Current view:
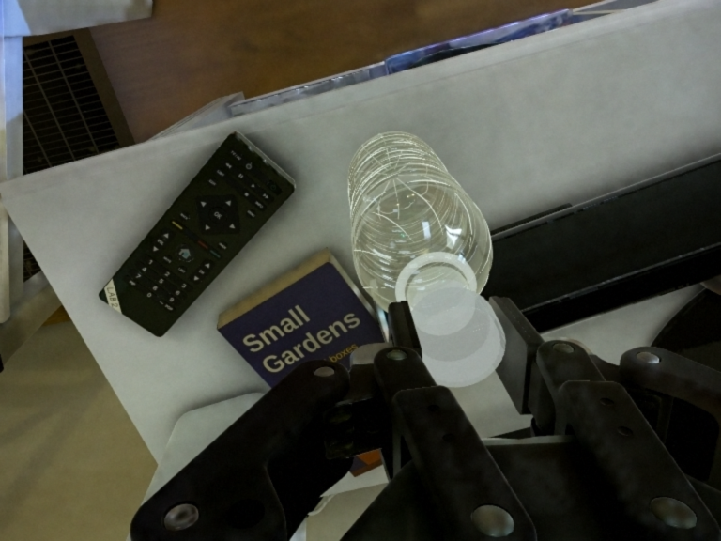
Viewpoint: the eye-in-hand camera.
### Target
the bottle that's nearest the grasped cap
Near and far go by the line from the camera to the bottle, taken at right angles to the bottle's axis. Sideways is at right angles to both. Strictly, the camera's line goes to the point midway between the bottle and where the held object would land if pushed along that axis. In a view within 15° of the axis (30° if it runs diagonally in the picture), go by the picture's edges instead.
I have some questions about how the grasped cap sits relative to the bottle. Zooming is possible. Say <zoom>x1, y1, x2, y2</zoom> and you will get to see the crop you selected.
<zoom>350, 210, 520, 380</zoom>
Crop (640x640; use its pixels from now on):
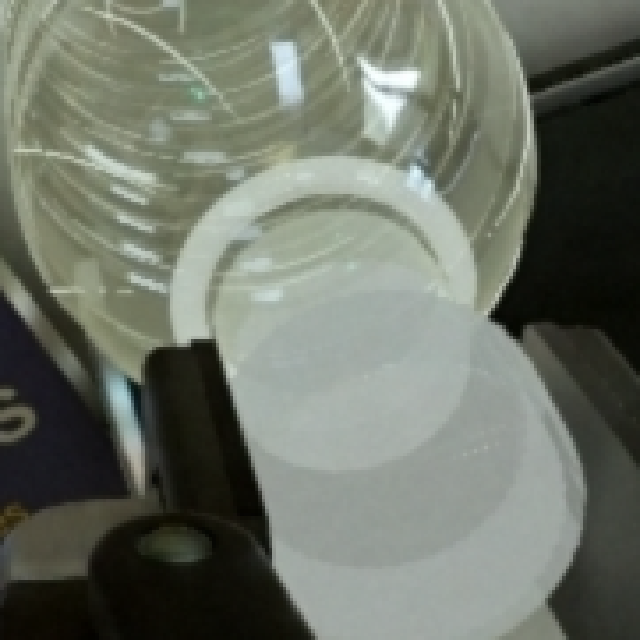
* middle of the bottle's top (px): (349, 368)
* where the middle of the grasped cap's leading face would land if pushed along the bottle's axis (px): (335, 326)
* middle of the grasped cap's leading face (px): (379, 441)
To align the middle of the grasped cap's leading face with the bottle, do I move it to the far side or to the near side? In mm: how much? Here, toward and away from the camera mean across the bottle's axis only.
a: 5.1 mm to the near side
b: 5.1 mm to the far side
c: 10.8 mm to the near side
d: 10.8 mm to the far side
b
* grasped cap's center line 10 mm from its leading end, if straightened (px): (404, 507)
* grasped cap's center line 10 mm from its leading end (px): (401, 500)
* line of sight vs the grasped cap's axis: 31 degrees
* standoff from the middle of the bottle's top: 20.8 mm
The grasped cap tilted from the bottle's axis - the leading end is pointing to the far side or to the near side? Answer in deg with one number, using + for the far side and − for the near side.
4
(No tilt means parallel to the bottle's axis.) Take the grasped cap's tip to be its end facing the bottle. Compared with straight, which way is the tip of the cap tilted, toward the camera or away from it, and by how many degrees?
Away from the camera, 4°
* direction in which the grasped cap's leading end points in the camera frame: [-0.02, -0.38, 0.93]
